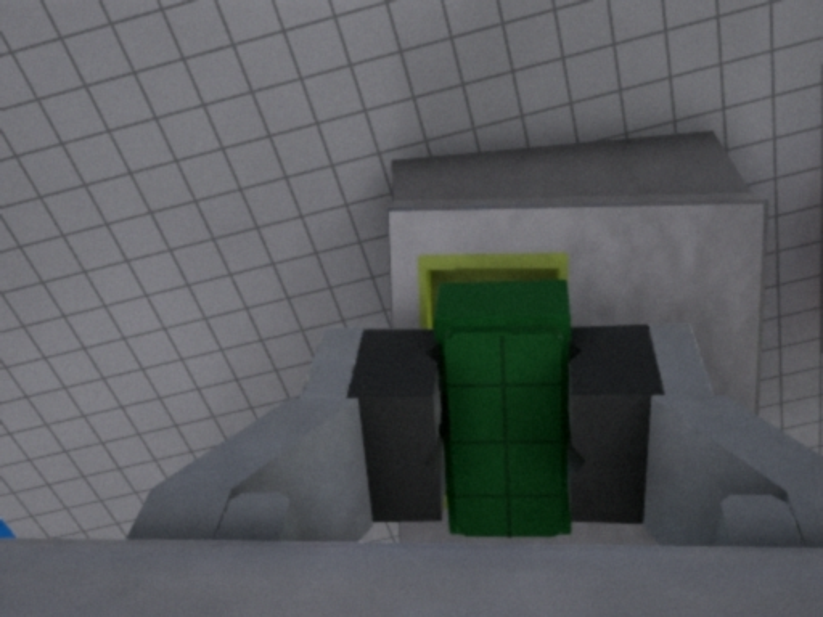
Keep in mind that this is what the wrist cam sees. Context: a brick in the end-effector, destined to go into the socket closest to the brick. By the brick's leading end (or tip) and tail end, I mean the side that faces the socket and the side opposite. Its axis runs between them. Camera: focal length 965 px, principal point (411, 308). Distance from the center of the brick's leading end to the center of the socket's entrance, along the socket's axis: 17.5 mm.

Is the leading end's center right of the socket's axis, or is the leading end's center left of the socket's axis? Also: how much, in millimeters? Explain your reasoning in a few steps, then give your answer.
Leading end at (506, 391), socket at (494, 385)
Gap along the axis ≈ 17.5 mm
Pushed straight in, it lands at (506, 356)
Its miss has a component of 11.8 px right
Scale that way ≈ 6.76 px/mm
Offset = 11.8 / 6.76 = 1.7 mm
Answer: right, 1.7 mm
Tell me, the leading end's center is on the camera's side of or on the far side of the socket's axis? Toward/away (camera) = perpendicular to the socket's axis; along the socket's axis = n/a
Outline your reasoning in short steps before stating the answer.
Leading end at (506, 391), socket at (494, 385)
Gap along the axis ≈ 17.5 mm
Pushed straight in, it lands at (506, 356)
Its miss has a component of 29.7 px towards the camera
Scale that way ≈ 6.48 px/mm
Offset = 29.7 / 6.48 = 4.6 mm
Answer: camera's side
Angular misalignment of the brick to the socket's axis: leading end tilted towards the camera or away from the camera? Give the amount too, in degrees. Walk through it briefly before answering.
If it were straight, the brick would be seen about 17° from end-on
It's seen about 32° from end-on
Its tail end leans 32 - 17 = 15° away from the camera, so its leading end points towards the camera
Answer: towards, 15 degrees
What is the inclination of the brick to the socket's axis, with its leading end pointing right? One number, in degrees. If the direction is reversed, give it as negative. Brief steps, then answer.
Leading end at (506, 391)
10 mm back along its center line: (506, 434)
If it were straight, that would be at (506, 415)
The difference has a component of 0.1 px left
At about 8.33 px/mm, that's 0.1 / 8.33 = 0.0 mm
Its tail end leans asin(0.0 / 10) = 0° that way
Answer: 0
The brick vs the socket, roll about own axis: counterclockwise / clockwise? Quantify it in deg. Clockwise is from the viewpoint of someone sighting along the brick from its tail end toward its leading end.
counterclockwise, 1 degree
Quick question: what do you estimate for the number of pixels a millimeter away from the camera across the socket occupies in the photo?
6.4
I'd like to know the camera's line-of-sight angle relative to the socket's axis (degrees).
17 degrees
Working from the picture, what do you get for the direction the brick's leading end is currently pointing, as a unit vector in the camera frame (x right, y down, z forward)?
[0.10, -0.45, 0.89]
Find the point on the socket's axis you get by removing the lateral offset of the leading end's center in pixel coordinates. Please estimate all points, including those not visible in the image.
(492, 424)
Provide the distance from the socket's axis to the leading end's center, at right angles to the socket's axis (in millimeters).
4.9 mm
